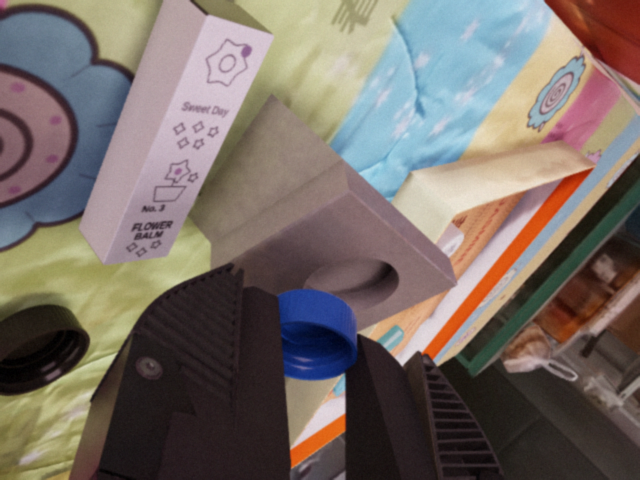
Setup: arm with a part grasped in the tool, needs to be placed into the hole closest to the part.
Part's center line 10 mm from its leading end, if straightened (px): (312, 344)
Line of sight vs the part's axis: 52 degrees
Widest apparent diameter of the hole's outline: 97 px
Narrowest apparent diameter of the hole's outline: 53 px
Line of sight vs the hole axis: 57 degrees
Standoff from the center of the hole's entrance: 12 mm
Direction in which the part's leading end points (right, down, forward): [0.08, -0.69, 0.72]
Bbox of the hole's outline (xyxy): [303, 257, 399, 312]

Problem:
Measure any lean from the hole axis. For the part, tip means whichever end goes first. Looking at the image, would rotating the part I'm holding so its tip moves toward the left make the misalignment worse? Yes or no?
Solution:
No

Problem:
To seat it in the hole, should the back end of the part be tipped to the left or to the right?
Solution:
right
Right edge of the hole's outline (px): (399, 280)
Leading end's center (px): (309, 317)

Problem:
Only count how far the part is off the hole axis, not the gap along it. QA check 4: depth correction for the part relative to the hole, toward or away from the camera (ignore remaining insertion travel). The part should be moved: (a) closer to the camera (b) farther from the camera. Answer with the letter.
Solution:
b
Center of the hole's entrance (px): (351, 286)
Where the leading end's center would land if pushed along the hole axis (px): (306, 287)

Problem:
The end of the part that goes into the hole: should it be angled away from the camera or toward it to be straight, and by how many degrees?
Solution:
Toward the camera, 8°

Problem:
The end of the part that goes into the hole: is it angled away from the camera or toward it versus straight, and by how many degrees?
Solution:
Away from the camera, 8°
